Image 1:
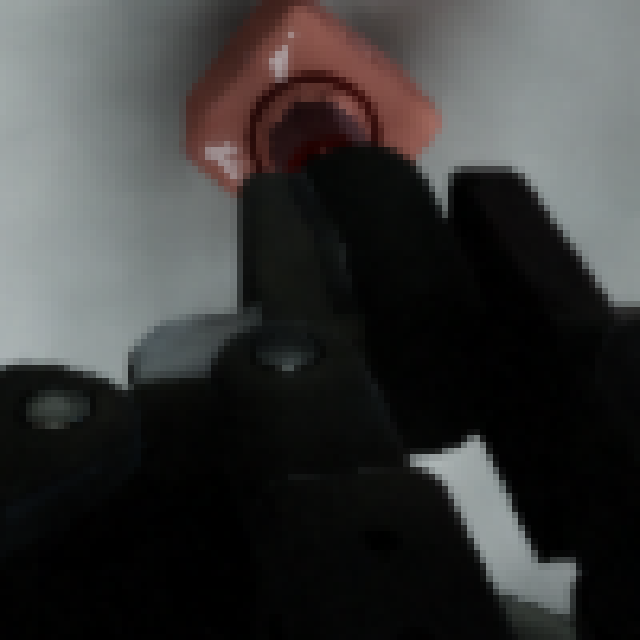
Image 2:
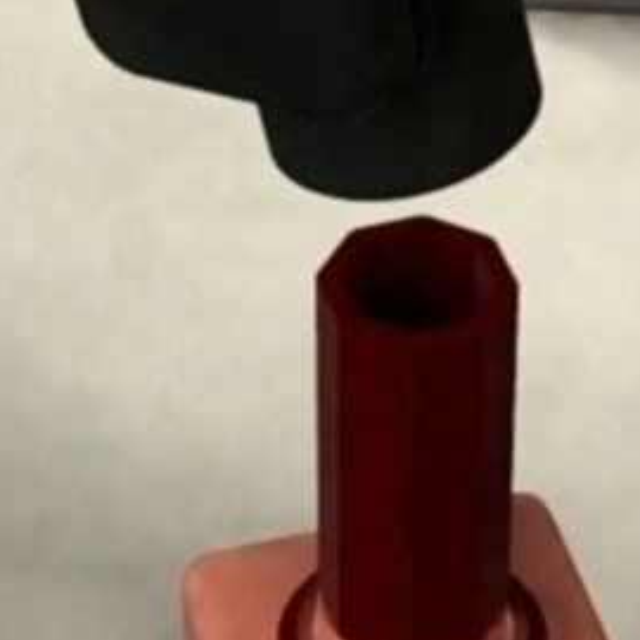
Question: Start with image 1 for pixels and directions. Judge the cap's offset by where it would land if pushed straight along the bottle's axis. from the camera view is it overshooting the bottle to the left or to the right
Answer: to the right

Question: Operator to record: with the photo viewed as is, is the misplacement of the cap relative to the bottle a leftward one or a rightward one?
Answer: Rightward

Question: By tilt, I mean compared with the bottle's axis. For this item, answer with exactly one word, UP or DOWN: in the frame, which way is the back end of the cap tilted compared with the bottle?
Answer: DOWN

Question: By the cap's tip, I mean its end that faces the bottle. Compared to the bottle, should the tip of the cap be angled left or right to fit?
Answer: Right.
